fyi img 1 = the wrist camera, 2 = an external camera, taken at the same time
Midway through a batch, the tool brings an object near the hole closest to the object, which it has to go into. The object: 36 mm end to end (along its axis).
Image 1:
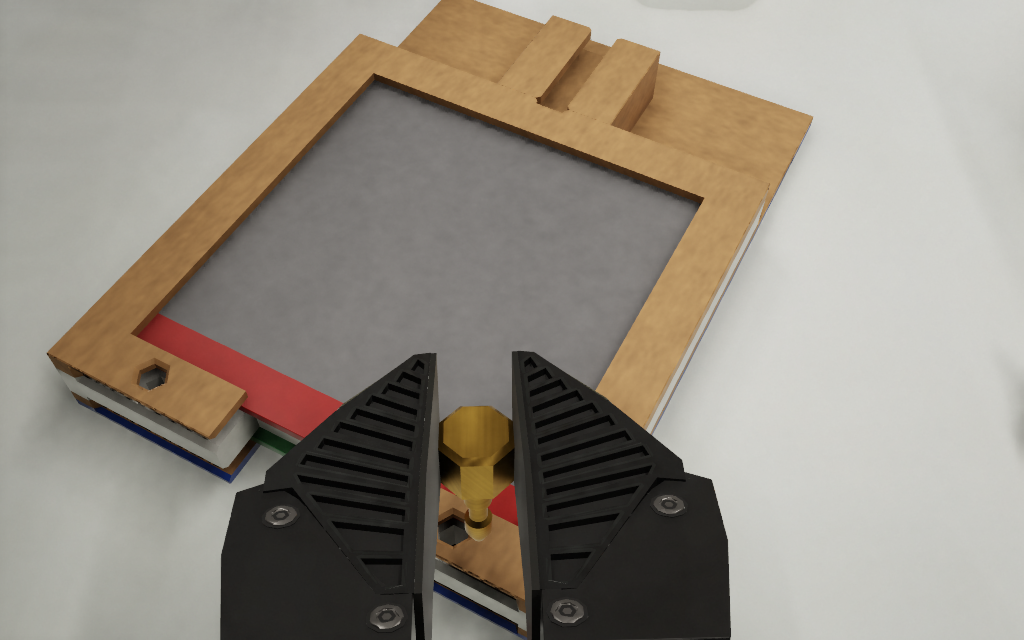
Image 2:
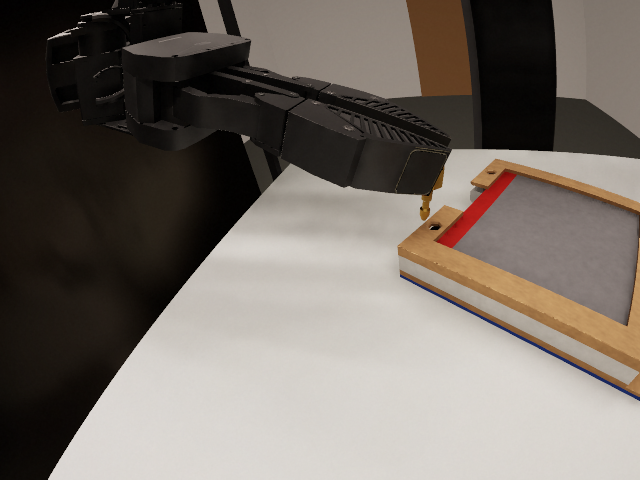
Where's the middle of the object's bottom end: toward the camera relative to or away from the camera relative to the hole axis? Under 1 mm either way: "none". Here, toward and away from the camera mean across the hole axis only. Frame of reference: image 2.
Toward
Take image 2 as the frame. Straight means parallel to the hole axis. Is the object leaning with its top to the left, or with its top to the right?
Top to the right
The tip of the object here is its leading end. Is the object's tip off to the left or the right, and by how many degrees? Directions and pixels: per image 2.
The left, 9°
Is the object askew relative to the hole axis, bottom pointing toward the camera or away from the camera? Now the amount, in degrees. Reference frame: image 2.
Away, 1 deg
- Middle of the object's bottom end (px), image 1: (478,536)
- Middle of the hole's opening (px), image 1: (452,528)
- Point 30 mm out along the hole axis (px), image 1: (448,466)
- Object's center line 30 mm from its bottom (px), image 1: (476,452)
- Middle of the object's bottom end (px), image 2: (423,219)
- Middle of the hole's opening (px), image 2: (434,225)
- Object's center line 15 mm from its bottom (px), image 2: (426,197)
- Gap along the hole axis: 8.2 mm
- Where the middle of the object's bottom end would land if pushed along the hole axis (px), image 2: (424,231)
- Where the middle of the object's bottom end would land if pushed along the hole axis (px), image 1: (479,552)
